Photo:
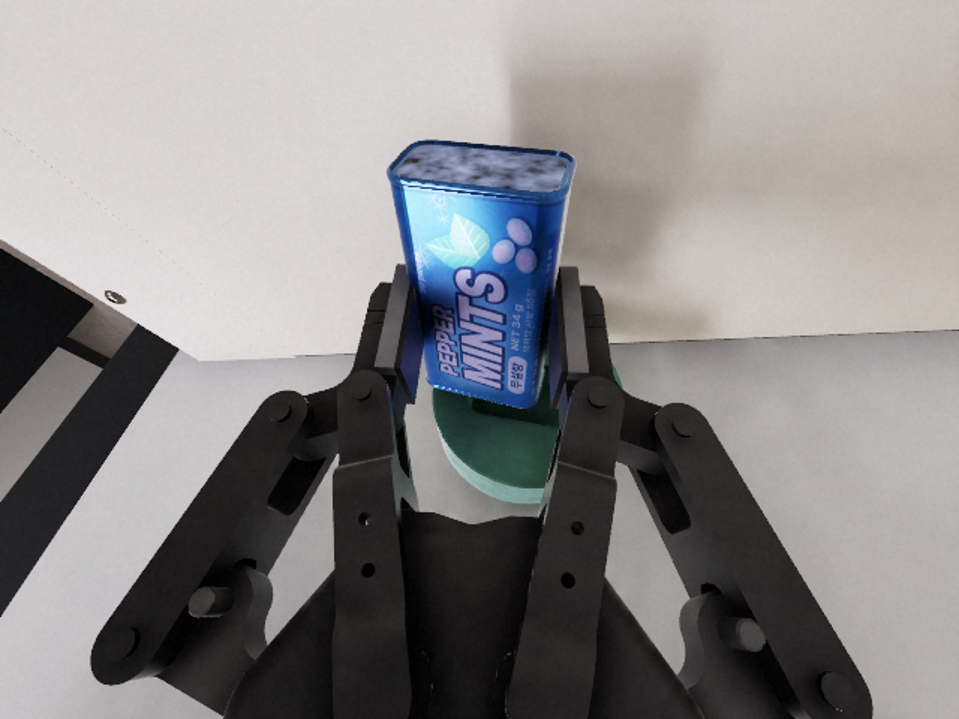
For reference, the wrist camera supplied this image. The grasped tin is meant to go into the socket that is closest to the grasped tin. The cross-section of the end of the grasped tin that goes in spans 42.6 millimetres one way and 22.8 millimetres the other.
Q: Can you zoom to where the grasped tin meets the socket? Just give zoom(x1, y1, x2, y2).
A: zoom(260, 70, 700, 510)
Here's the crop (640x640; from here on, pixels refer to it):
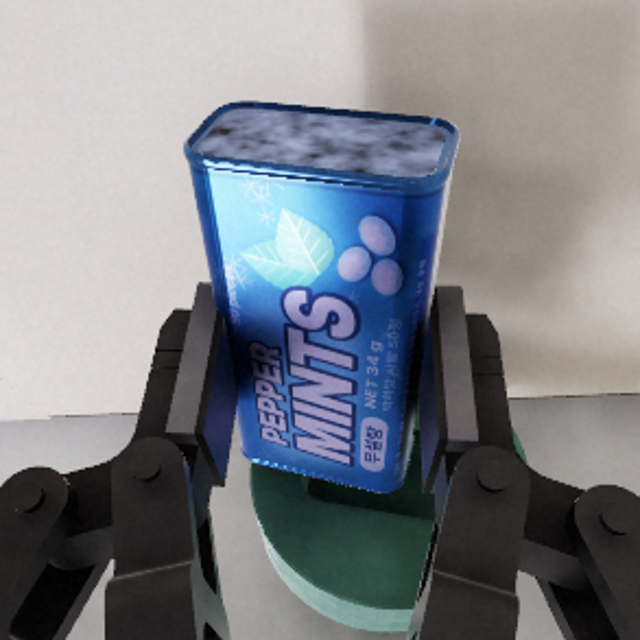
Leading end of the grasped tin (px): (327, 443)
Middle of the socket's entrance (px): (388, 467)
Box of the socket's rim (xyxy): [296, 413, 477, 527]
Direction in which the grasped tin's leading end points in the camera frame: [0.01, 0.65, 0.76]
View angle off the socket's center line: 27°
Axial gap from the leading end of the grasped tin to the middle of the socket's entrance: 13.1 mm
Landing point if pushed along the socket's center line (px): (327, 466)
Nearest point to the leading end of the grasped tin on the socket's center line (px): (393, 444)
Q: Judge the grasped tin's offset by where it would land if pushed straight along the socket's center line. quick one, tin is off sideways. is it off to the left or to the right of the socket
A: to the left
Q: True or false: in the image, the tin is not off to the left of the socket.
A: False
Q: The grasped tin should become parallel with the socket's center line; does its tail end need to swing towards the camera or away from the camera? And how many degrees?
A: Towards, 10°
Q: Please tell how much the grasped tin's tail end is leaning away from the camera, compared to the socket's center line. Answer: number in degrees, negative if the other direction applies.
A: 10
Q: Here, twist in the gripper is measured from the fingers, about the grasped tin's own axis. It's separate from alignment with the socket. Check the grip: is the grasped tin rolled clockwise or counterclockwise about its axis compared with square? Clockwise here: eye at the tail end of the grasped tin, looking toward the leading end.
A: Clockwise
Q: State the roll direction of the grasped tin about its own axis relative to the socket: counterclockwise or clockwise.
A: Clockwise
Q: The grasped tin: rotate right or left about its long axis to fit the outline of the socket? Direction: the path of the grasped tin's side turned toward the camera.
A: Right
